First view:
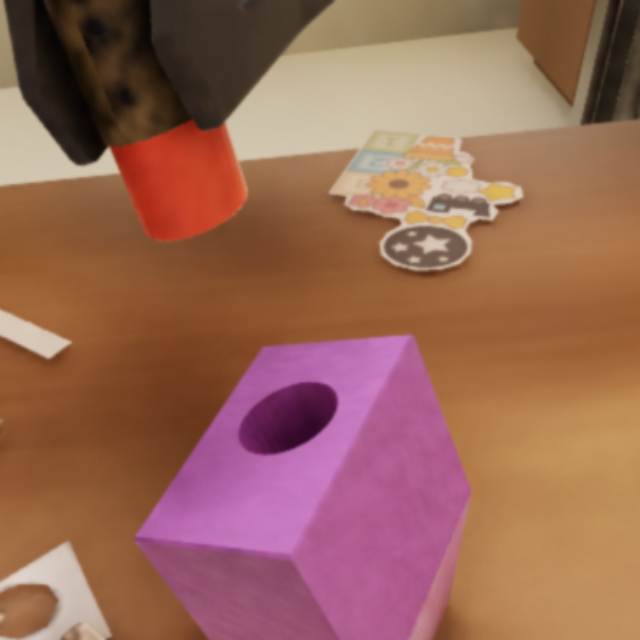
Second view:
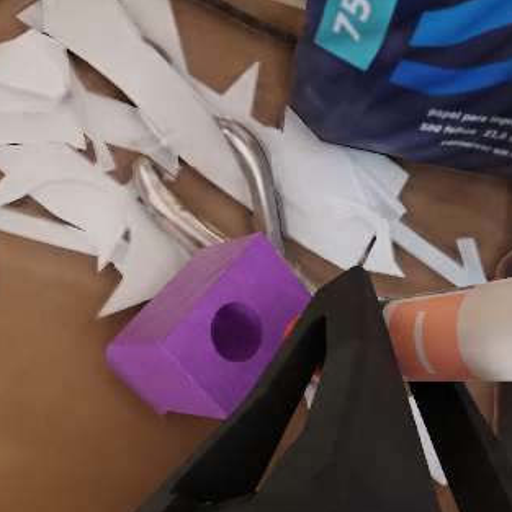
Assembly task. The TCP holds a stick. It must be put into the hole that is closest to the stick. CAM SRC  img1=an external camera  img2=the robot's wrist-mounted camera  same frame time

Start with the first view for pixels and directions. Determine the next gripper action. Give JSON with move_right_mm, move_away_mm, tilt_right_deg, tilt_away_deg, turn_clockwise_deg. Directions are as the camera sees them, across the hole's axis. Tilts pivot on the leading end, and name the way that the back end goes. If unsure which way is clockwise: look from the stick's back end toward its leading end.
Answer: {"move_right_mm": -2.1, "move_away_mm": -4.9, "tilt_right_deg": -7, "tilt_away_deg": 0, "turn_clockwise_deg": 0}

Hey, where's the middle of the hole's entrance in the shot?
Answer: (286, 417)

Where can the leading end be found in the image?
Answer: (197, 215)

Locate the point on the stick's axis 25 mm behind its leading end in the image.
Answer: (134, 45)

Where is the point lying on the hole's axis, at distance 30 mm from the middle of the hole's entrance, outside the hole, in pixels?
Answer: (212, 274)

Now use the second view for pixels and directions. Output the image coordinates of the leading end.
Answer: (309, 344)

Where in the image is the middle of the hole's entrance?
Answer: (237, 332)

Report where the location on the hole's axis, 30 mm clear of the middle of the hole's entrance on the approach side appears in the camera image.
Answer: (297, 327)

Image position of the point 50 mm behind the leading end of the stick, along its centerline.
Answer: (446, 335)

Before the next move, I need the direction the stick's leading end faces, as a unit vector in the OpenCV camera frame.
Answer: [-0.55, 0.21, 0.81]

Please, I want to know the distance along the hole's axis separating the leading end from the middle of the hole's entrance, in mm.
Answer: 38 mm

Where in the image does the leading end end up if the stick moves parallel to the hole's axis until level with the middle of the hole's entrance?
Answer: (231, 347)

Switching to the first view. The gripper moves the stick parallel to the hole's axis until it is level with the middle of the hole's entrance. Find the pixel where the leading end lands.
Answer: (290, 398)

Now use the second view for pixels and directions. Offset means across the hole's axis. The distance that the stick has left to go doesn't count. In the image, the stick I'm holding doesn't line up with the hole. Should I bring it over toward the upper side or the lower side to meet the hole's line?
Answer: upper

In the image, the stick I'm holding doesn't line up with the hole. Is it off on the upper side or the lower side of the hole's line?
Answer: lower

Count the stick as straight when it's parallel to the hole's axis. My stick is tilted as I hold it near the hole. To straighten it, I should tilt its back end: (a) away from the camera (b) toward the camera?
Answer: a
